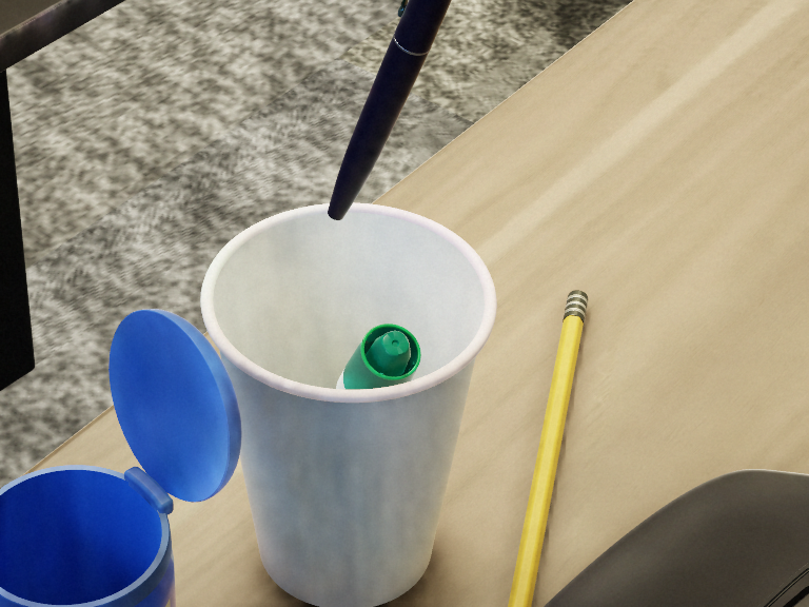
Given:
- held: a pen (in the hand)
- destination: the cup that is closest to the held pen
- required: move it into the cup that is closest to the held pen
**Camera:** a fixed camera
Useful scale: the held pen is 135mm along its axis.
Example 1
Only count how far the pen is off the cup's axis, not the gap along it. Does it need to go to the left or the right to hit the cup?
right
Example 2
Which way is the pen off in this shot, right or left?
It's off to the left.
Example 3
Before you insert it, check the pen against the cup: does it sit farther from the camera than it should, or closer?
Farther
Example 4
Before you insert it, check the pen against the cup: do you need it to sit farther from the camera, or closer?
Closer
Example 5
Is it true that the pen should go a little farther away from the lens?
No
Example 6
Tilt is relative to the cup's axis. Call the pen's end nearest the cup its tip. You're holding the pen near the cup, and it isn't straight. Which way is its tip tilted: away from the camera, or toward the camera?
away
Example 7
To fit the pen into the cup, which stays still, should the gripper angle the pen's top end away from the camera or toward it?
Angle the top end 8 degrees away from the camera.
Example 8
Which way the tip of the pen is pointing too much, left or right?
It points too much to the left.
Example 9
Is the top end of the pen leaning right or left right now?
Right
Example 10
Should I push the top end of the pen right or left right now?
Left
